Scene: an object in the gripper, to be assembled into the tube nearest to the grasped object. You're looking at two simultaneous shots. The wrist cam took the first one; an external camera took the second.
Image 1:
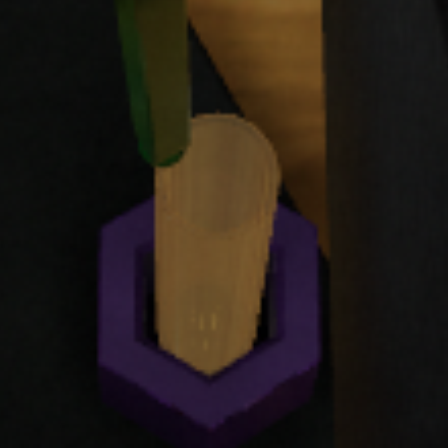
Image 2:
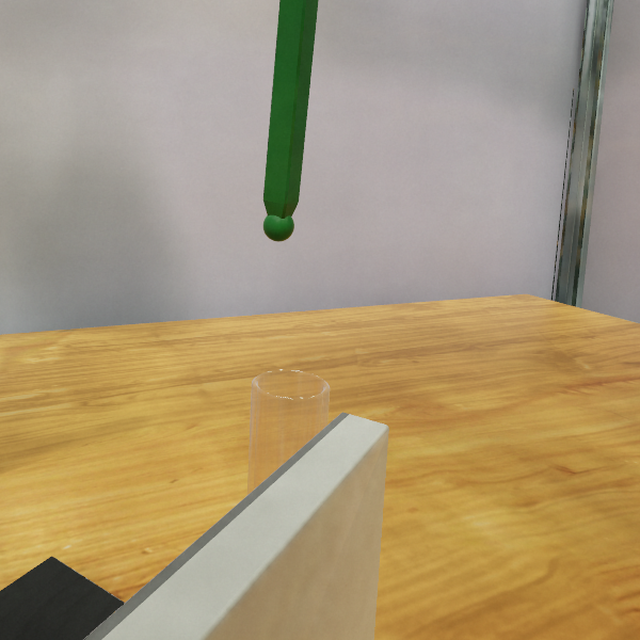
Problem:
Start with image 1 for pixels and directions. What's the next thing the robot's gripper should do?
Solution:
Tilt the object's back end 6° toward the top of the picture, pivoting on its lower end. Move the object 5.4 mm to the right and 3.2 mm toward the top of the picture. Then slide it straight in.
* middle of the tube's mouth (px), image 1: (217, 175)
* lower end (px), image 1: (163, 145)
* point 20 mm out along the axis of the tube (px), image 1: (221, 121)
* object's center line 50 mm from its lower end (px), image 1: (154, 47)
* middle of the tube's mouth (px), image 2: (290, 382)
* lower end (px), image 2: (277, 241)
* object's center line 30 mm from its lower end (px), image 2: (296, 25)
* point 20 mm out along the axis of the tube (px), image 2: (296, 260)
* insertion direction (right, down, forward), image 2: [-0.04, 0.99, 0.11]
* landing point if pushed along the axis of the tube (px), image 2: (270, 395)
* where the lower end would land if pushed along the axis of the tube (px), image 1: (162, 208)
